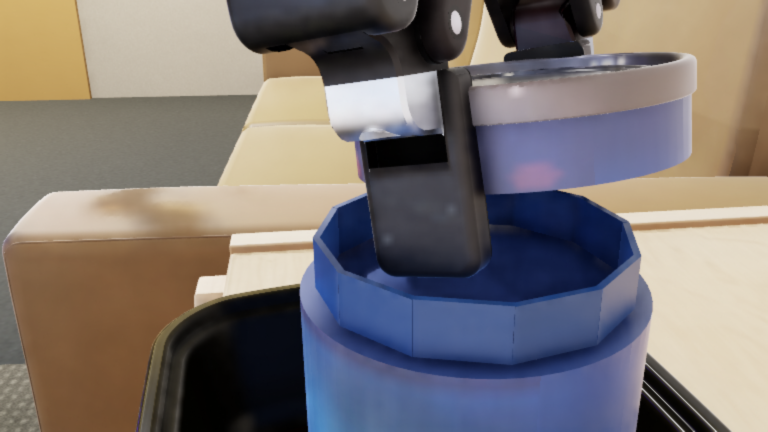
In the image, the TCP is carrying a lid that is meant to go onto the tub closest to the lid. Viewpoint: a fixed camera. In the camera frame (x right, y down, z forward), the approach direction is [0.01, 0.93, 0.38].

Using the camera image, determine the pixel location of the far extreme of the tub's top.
(480, 177)
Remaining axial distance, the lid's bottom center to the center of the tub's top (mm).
8.8 mm
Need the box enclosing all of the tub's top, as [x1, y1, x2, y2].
[315, 177, 638, 304]
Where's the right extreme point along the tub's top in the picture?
(639, 237)
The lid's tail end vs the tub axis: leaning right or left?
Left
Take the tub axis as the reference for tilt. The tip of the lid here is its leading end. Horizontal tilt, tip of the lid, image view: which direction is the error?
Right
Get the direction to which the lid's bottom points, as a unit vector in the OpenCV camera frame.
[0.10, 0.97, 0.24]
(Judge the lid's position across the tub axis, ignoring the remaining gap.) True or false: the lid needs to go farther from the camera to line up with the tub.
False
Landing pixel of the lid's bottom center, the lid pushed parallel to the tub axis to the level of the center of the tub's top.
(515, 194)
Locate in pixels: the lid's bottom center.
(517, 158)
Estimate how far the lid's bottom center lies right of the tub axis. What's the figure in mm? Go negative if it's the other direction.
8.4
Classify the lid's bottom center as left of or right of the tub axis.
Right
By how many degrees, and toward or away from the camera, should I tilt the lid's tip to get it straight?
7 degrees, away from the camera.
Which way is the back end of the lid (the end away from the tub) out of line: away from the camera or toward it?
Away from the camera
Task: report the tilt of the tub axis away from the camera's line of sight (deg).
67°
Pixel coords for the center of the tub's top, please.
(474, 228)
